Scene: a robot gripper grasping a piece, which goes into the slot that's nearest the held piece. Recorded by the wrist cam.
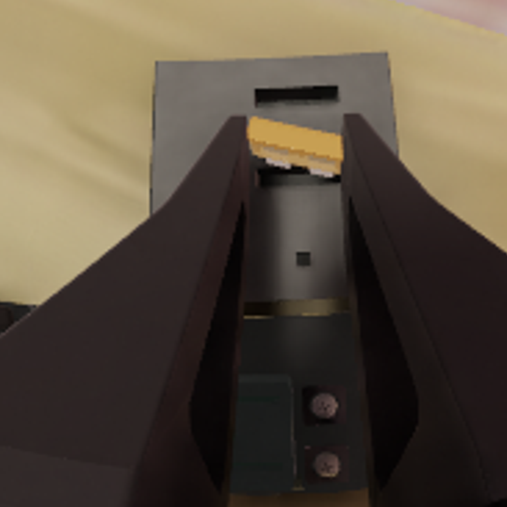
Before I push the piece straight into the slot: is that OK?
No. Tilt the piece's top 9° toward the bottom of the picture, pivoting on its bottom. Roll it 16° anticlockwise, as seen from its top. Then push it straight in.

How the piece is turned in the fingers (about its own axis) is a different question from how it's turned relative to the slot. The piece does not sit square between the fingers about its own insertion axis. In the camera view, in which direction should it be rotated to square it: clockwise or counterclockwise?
Counterclockwise
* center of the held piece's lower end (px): [299, 169]
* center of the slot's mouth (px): [300, 175]
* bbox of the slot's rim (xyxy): [255, 163, 345, 187]
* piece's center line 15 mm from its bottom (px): [297, 143]

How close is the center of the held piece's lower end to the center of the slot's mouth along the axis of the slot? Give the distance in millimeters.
Unclear when looking along the axis: about 0 to 12 mm. A look from the side would settle it.
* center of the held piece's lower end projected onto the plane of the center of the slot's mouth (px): [300, 173]
